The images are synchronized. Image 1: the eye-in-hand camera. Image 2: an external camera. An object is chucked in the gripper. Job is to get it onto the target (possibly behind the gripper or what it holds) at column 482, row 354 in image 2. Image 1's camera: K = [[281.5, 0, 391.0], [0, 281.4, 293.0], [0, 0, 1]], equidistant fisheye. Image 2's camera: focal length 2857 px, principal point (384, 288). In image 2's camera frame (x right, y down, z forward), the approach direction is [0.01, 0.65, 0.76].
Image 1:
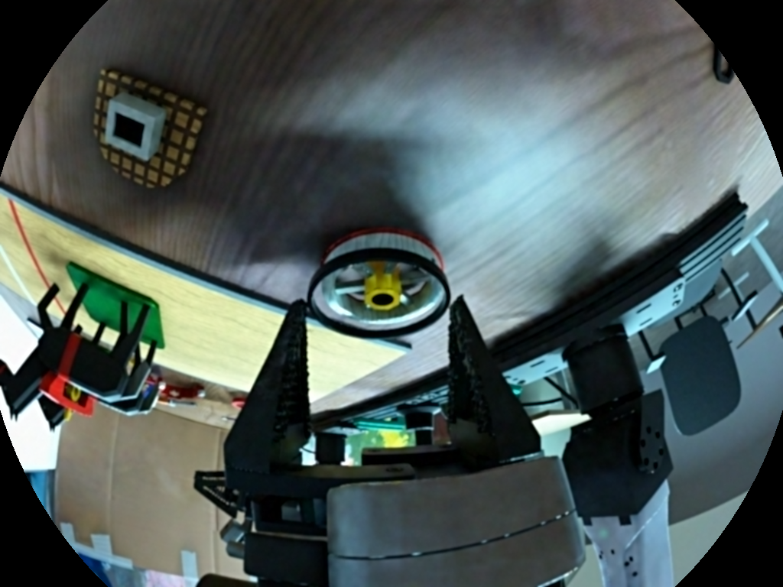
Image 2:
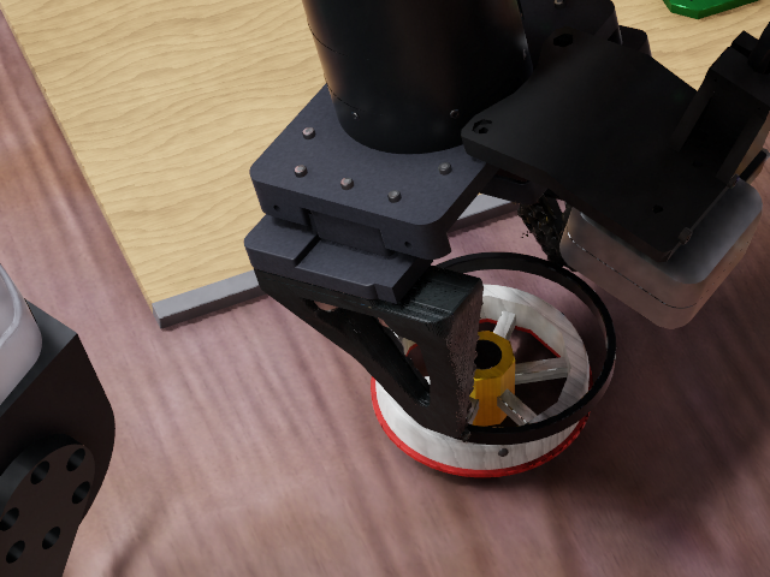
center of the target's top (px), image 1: (383, 299)
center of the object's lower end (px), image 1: (378, 297)
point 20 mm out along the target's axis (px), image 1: (384, 333)
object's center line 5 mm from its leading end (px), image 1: (379, 305)
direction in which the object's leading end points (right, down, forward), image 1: [-0.05, -0.81, 0.59]
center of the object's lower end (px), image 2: (497, 352)
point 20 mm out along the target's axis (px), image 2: (482, 312)
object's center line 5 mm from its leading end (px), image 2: (498, 342)
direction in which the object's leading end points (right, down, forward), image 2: [0.02, 0.65, 0.76]
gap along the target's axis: 1.6 mm
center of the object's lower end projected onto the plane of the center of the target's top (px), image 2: (497, 355)
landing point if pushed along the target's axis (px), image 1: (378, 295)
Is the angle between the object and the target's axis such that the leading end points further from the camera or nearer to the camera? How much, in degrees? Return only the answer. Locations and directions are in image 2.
0°
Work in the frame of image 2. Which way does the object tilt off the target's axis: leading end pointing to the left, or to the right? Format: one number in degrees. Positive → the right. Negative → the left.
0
